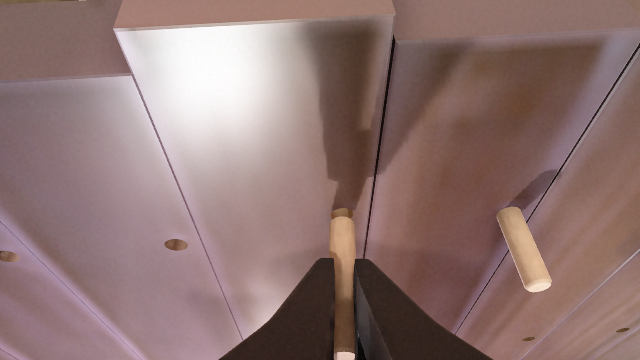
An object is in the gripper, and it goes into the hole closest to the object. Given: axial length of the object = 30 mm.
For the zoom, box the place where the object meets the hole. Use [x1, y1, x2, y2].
[270, 180, 440, 350]
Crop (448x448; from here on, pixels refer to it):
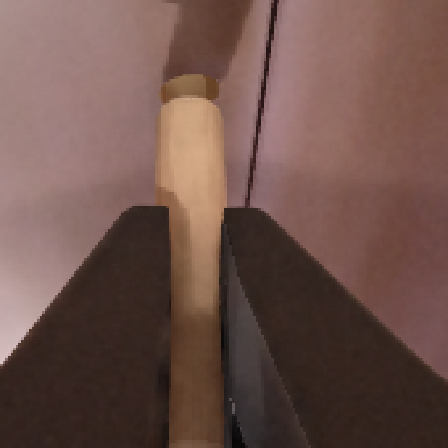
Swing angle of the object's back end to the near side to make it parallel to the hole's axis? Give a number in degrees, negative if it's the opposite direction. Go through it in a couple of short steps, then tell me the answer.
Leading end at x=189, y=111
20 mm back along its center line: x=192, y=330
If it were straight, that would be at x=219, y=335
The difference has a component of 6.4 px to the near side
At about 5.3 px/mm, that's 6.4 / 5.3 = 1.2 mm
Its back end leans asin(1.2 / 20) = 3° that way, so its leading end points to the far side
Answer: -3
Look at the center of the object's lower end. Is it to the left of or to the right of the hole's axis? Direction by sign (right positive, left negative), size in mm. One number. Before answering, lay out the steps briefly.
Leading end at x=189, y=111, hole at x=189, y=92
Gap along the axis ≈ 2.4 mm
Pushed straight in, it lands at x=186, y=88
Its miss has a component of 2.7 px left
Scale that way ≈ 11.52 px/mm
Offset = 2.7 / 11.52 = 0.2 mm
Answer: -0.2
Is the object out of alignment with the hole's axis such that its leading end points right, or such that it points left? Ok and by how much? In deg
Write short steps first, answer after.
Leading end at x=189, y=111
20 mm back along its center line: x=192, y=330
If it were straight, that would be at x=219, y=335
The difference has a component of 26.0 px left
At about 13.37 px/mm, that's 26.0 / 13.37 = 1.9 mm
Its back end leans asin(1.9 / 20) = 5° that way, so its leading end points right
Answer: Right, 5°
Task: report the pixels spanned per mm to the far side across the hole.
6.4
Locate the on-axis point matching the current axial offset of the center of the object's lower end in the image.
x=192, y=115
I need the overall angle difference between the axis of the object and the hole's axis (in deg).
7°
